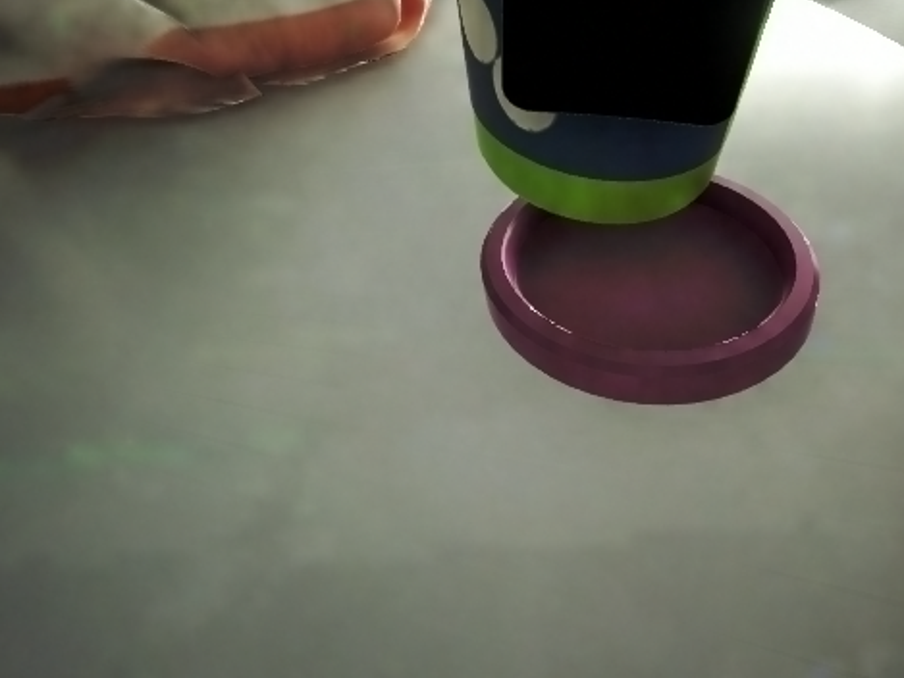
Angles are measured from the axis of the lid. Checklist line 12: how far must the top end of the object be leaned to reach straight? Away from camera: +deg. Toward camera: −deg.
6°
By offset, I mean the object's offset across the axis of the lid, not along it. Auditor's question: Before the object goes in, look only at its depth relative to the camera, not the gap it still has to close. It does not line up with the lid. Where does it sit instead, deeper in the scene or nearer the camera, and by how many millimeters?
Deeper in the scene, 12.3 mm
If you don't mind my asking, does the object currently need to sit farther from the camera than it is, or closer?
closer
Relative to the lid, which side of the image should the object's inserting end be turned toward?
Right
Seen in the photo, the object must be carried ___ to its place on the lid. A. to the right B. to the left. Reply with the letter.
A
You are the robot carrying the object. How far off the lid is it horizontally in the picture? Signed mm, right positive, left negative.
-7.7 mm
